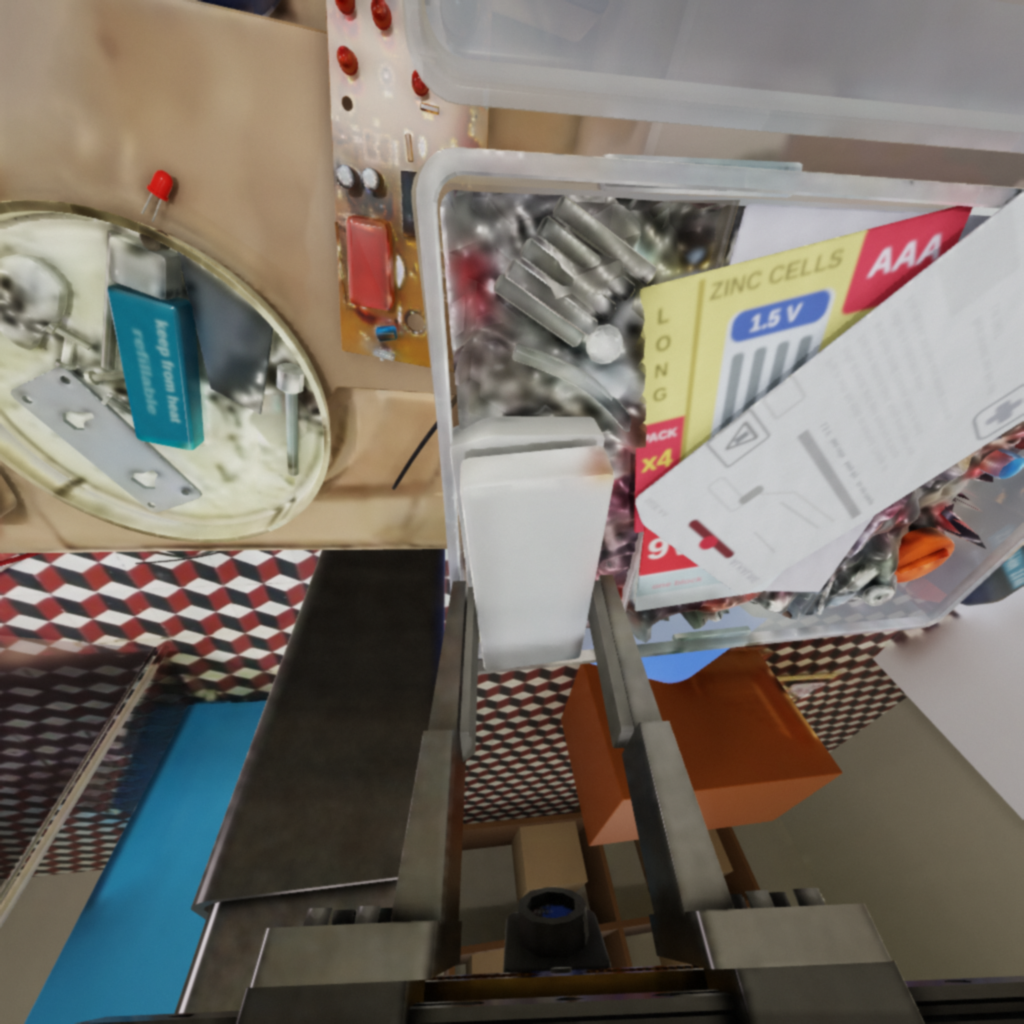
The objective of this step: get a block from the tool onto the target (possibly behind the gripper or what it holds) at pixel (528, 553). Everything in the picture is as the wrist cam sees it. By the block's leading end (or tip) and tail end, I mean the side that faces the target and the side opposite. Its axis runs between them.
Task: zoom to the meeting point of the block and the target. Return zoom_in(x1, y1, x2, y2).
zoom_in(300, 330, 740, 770)
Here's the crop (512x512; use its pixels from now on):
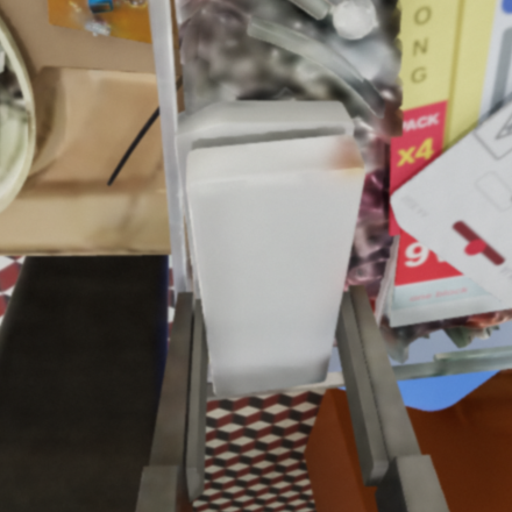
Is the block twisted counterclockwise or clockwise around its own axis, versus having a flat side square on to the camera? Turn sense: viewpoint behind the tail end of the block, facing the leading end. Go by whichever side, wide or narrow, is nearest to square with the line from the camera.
clockwise
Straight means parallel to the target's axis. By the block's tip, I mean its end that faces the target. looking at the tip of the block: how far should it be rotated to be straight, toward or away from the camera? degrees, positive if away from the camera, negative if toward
+4°
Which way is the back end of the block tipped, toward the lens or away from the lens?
Away from the lens
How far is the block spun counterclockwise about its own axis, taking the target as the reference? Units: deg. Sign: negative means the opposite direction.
1
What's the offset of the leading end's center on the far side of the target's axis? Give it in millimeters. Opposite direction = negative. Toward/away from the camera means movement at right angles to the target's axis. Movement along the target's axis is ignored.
0.0
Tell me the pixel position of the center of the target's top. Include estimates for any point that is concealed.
x=265, y=259
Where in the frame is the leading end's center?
x=269, y=275
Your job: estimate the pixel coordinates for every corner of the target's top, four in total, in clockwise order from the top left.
x=171, y=128, x=358, y=114, x=326, y=345, x=201, y=360
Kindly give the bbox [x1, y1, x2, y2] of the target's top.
[171, 114, 358, 360]
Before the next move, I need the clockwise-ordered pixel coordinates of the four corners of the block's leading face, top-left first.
x=185, y=148, x=356, y=133, x=320, y=353, x=213, y=366
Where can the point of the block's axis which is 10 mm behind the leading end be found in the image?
x=275, y=306
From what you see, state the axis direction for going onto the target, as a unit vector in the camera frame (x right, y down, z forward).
[-0.13, -0.61, 0.79]
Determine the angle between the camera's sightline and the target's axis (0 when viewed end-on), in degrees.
44°
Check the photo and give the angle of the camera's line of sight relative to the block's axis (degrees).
51°
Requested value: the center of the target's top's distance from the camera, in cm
12.9 cm
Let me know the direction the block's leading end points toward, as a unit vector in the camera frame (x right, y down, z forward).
[-0.13, -0.66, 0.74]
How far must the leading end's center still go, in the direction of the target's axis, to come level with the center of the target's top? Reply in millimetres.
6.2 mm
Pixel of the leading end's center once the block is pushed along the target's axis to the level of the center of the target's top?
x=265, y=259
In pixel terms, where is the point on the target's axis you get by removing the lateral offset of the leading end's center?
x=269, y=275
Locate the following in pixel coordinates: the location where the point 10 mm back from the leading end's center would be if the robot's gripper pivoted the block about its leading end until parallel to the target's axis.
x=275, y=304
